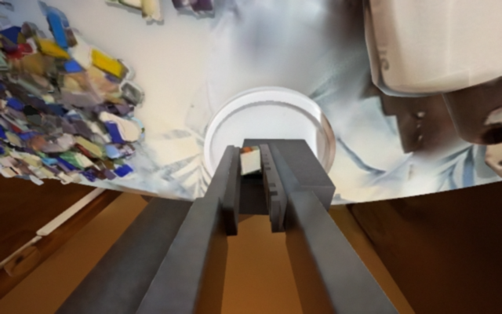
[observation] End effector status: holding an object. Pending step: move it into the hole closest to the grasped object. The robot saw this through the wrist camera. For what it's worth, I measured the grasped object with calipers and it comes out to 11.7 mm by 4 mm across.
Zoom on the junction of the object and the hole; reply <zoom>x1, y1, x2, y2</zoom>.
<zoom>210, 120, 310, 220</zoom>
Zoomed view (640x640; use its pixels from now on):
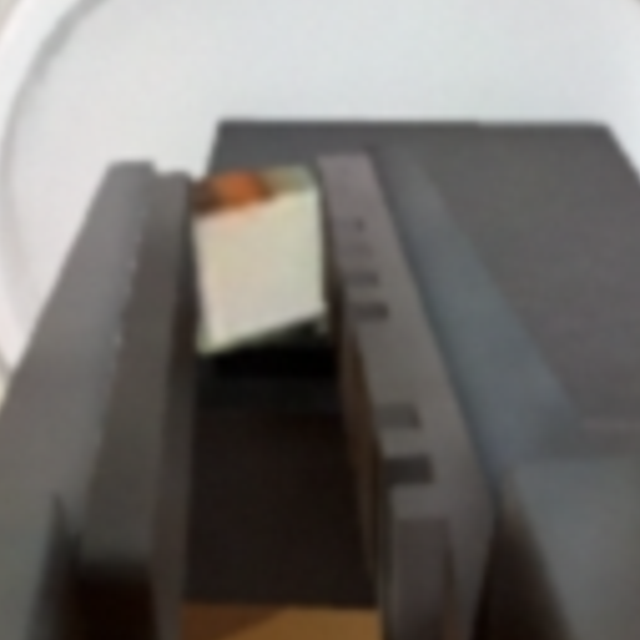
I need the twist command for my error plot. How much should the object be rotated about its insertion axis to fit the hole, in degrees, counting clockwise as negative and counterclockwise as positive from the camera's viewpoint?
-20°
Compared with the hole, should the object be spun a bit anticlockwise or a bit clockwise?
clockwise
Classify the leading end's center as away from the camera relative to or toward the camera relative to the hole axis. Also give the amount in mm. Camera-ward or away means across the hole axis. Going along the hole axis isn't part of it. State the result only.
toward, 0.4 mm
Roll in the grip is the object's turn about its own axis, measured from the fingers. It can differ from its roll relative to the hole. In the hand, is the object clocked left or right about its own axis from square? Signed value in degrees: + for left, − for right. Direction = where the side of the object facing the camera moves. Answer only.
-15
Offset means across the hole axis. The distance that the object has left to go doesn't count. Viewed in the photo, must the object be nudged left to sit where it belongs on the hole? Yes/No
No
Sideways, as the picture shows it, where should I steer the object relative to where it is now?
Further right
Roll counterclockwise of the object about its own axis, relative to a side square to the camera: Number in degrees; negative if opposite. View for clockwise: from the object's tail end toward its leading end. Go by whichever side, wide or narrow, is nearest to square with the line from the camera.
+16
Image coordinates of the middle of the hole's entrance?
(281, 361)
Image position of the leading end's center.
(261, 329)
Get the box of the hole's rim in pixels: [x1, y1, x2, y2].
[208, 344, 352, 380]
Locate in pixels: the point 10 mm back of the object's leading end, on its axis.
(261, 228)
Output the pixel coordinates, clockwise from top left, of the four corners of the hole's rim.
(214, 344), (351, 348), (352, 380), (208, 376)
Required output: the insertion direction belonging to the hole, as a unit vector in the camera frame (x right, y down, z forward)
[0.01, 0.88, 0.48]
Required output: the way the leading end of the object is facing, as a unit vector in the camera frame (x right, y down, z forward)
[0.01, 0.88, 0.48]
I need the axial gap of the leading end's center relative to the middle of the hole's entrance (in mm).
3.7 mm
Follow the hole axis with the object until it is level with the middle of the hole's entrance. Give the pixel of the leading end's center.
(262, 364)
